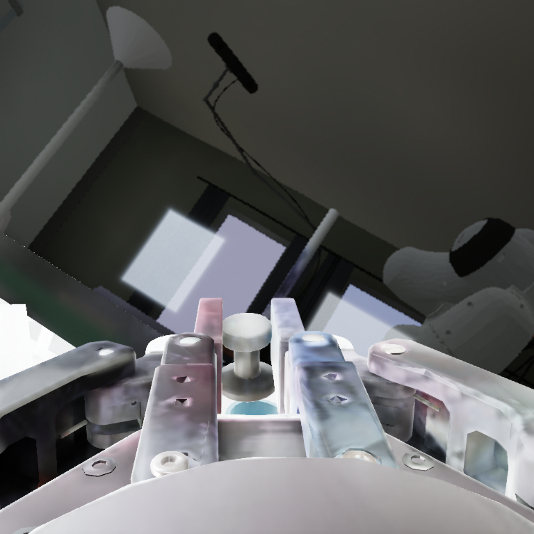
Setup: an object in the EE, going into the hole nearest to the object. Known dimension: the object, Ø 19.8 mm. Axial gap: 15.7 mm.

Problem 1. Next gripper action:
Swing the object's rear end 11 deg right, pivoting on its leading end. Move the object 6.4 mm right and 4.5 mm away from the camera. Then push it straight in.
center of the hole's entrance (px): [259, 419]
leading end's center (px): [247, 384]
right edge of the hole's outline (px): [289, 426]
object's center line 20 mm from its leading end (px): [245, 330]
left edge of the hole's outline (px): [229, 412]
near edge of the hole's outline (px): [256, 439]
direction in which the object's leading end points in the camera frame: [0.01, 0.92, 0.39]
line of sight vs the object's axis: 55 deg
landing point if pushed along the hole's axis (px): [239, 423]
